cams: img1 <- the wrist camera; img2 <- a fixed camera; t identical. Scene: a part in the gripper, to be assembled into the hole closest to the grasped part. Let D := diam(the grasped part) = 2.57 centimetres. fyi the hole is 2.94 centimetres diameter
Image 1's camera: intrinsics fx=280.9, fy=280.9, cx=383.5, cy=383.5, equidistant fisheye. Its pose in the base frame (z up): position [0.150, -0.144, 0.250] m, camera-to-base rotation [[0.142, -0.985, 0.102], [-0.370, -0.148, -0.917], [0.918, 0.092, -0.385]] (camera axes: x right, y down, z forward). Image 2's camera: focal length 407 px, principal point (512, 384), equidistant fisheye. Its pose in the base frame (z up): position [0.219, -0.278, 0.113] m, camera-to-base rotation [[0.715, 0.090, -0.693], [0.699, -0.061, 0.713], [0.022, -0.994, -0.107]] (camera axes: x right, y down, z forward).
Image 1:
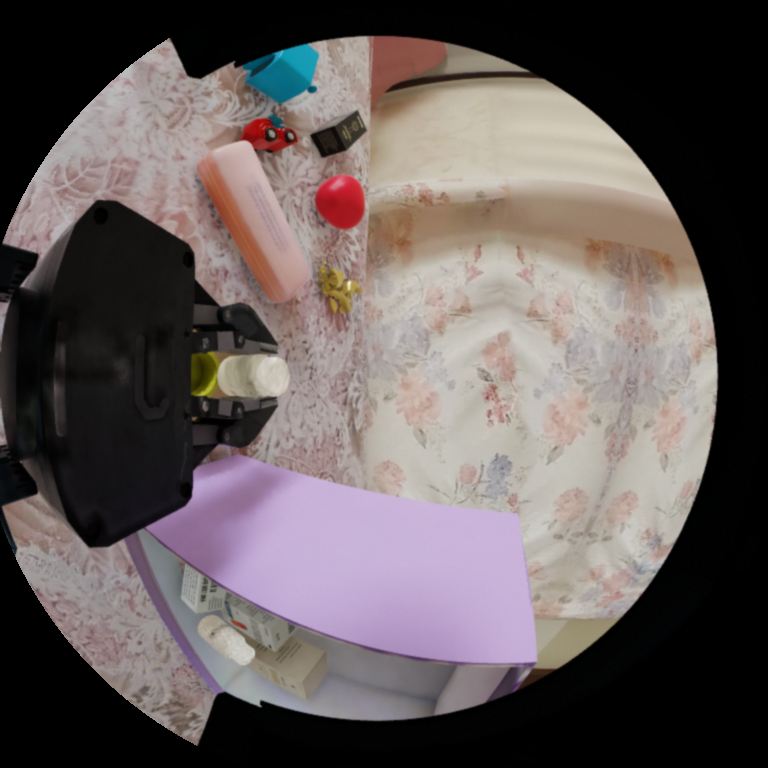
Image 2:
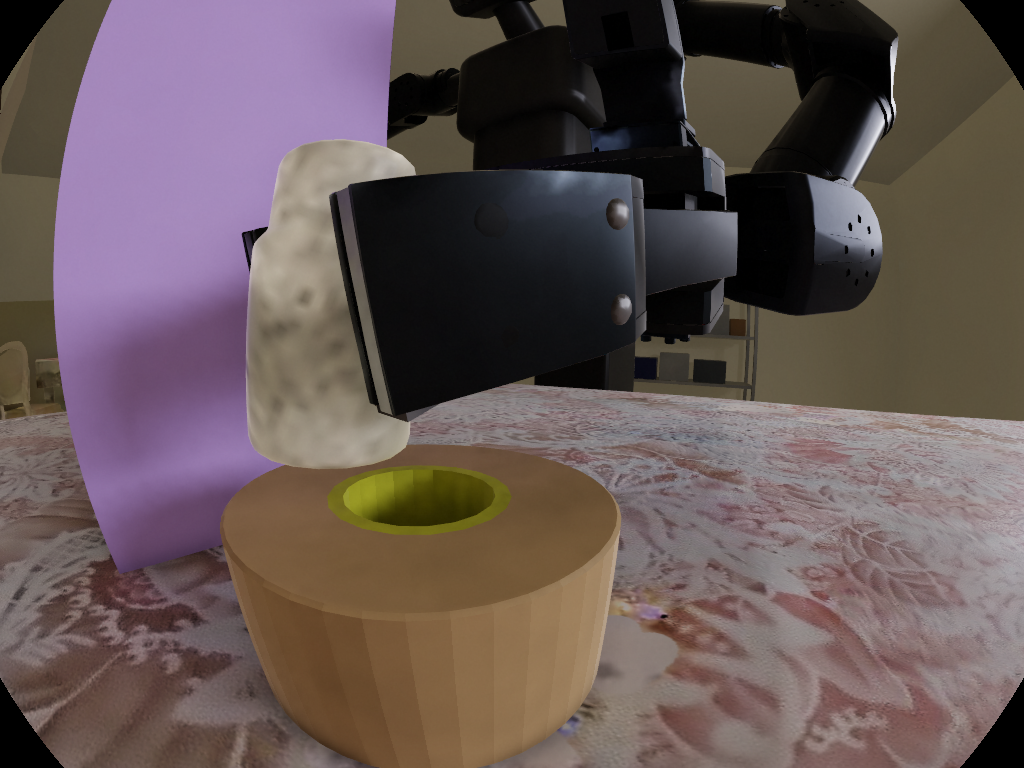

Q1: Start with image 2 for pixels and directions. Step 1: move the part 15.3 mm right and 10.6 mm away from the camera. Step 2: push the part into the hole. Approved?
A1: Not yet. Swing the part's rear end 3° left and 3° away from the camera, pivoting on its leading end. Then make that move, and slide it straight in.
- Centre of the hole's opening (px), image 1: (198, 373)
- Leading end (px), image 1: (232, 376)
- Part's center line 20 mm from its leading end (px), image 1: (250, 376)
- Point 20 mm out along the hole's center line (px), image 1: (214, 376)
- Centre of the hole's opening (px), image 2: (418, 493)
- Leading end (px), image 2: (329, 443)
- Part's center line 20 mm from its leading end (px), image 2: (331, 315)
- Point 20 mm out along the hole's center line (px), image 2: (416, 390)
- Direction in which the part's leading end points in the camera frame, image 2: [-0.08, 0.99, 0.14]
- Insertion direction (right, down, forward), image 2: [-0.02, 0.99, 0.11]
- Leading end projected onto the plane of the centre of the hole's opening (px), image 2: (336, 519)
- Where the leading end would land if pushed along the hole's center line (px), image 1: (221, 374)
